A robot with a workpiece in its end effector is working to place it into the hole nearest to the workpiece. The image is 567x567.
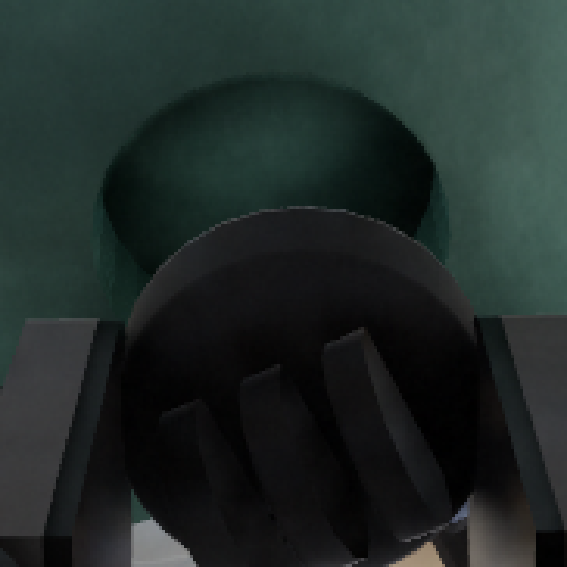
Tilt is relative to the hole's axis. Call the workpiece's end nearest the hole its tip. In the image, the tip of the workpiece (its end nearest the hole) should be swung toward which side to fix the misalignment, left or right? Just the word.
left

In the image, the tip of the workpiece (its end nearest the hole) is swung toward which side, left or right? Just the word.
right

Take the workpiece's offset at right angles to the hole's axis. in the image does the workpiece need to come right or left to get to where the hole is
left

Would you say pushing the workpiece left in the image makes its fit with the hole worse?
No

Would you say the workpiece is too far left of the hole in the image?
No

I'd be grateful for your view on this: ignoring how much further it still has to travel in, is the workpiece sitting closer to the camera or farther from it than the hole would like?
farther
